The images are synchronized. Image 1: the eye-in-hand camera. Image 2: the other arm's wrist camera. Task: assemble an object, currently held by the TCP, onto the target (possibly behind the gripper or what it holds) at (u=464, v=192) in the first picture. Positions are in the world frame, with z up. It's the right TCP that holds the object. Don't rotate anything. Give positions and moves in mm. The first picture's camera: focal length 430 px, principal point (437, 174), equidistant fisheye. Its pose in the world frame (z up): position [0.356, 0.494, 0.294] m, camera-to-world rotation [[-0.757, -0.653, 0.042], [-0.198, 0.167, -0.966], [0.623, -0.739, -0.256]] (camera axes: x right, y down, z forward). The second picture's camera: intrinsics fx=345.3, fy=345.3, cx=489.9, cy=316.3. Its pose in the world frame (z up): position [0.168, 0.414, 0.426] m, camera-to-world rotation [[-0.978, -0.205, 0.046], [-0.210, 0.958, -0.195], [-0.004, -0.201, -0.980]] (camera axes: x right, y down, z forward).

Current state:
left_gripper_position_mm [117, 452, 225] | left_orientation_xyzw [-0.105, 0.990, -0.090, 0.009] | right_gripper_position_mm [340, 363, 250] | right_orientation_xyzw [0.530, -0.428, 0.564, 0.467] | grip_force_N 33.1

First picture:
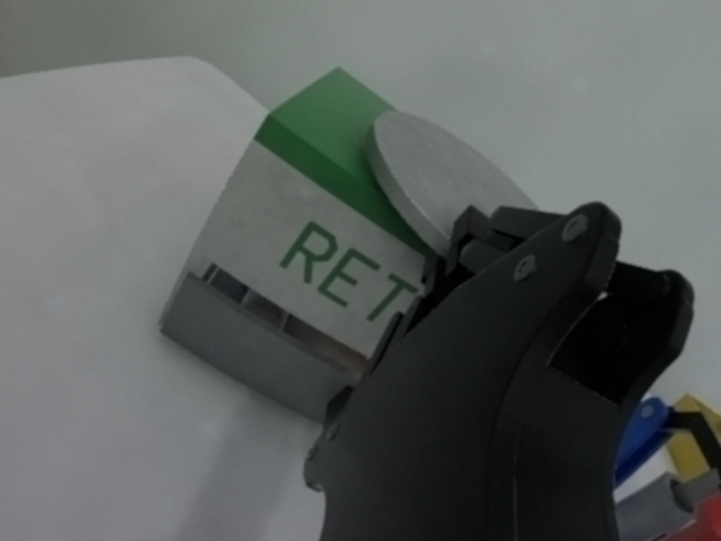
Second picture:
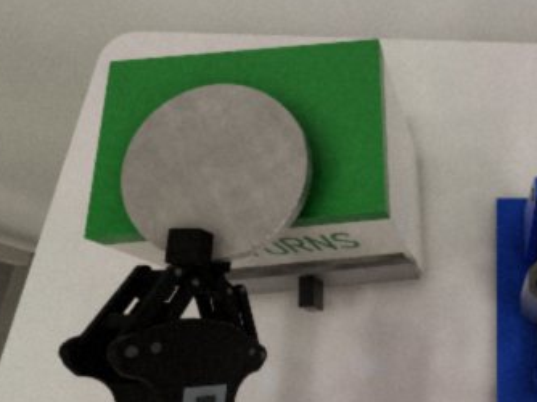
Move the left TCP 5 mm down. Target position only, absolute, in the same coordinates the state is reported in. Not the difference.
[117, 452, 220]
